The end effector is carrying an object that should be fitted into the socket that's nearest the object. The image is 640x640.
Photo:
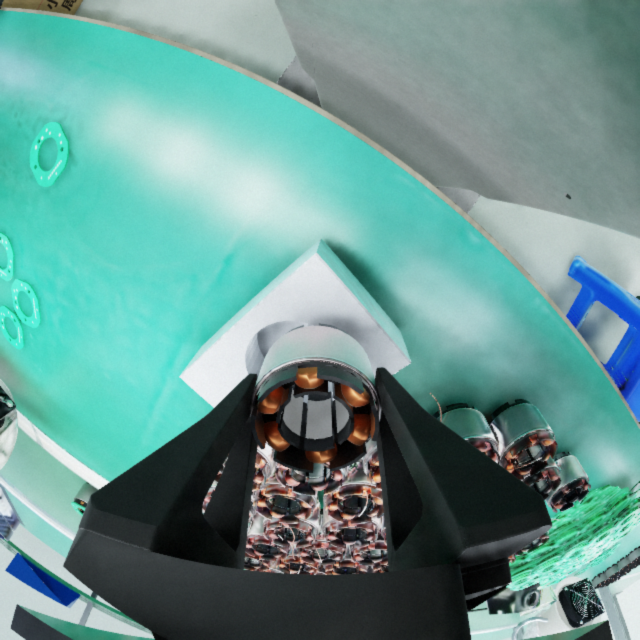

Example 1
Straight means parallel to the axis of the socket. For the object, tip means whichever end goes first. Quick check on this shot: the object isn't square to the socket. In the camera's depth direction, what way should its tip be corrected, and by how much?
Toward the camera, 5°

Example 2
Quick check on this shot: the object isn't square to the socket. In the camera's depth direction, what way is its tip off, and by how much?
Away from the camera, 5°

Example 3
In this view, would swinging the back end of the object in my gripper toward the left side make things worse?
No

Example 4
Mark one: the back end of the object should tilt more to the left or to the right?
left

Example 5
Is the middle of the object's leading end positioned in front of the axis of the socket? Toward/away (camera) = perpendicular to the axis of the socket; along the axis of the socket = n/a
yes

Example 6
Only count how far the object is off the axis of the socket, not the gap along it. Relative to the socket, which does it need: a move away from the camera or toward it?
away

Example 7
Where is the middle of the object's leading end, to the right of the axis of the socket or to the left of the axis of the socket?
right

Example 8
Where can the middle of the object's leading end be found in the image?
x=317, y=368

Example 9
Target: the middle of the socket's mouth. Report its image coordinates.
x=293, y=366

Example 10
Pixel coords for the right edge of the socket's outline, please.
x=342, y=375

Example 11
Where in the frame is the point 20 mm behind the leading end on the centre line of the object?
x=316, y=393

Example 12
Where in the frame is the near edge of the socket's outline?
x=301, y=321

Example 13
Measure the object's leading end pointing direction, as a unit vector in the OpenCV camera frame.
[0.01, -0.34, 0.94]

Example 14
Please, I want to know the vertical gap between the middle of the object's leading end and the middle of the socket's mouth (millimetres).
9.5

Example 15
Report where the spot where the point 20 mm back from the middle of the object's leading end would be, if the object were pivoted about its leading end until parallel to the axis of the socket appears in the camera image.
x=313, y=397

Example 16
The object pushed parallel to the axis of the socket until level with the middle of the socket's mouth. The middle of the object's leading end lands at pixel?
x=318, y=356
